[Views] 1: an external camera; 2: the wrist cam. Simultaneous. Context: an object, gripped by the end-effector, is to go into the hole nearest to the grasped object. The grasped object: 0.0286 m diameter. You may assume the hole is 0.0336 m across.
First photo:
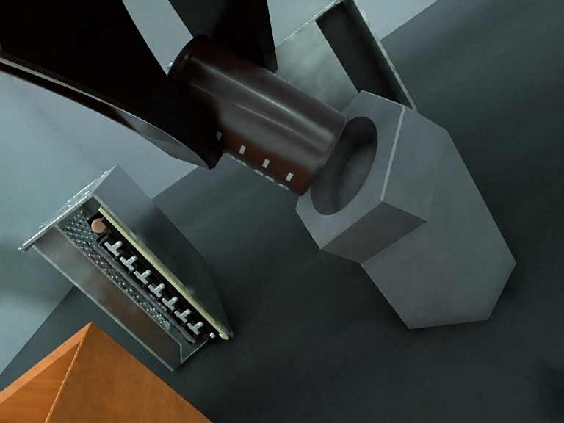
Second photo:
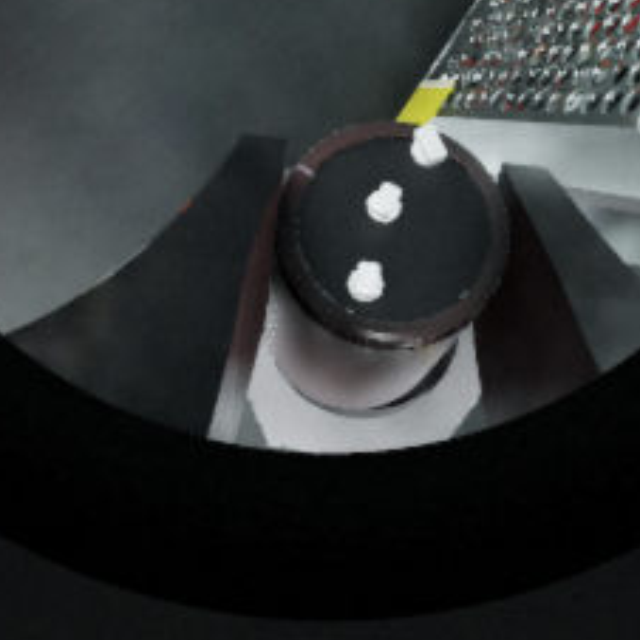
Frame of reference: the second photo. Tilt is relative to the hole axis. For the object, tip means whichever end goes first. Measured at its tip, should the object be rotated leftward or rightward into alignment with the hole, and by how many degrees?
Rightward, 15°
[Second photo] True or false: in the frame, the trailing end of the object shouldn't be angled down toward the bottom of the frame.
False
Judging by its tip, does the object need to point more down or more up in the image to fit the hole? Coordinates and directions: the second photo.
up
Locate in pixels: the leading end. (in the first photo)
(324, 158)
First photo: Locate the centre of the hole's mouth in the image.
(341, 165)
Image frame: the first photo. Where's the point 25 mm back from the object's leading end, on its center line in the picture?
(254, 118)
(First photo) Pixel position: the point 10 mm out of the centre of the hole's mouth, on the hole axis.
(315, 153)
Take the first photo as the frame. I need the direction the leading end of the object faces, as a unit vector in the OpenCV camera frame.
[0.87, 0.49, 0.03]
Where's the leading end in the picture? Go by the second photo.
(353, 325)
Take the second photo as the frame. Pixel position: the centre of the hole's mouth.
(361, 321)
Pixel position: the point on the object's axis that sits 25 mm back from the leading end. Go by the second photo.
(371, 283)
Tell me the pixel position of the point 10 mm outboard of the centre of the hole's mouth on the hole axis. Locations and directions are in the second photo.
(351, 325)
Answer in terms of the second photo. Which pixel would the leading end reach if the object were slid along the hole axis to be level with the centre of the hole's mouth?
(359, 322)
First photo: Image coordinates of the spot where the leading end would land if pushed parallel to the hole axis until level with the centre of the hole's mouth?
(341, 166)
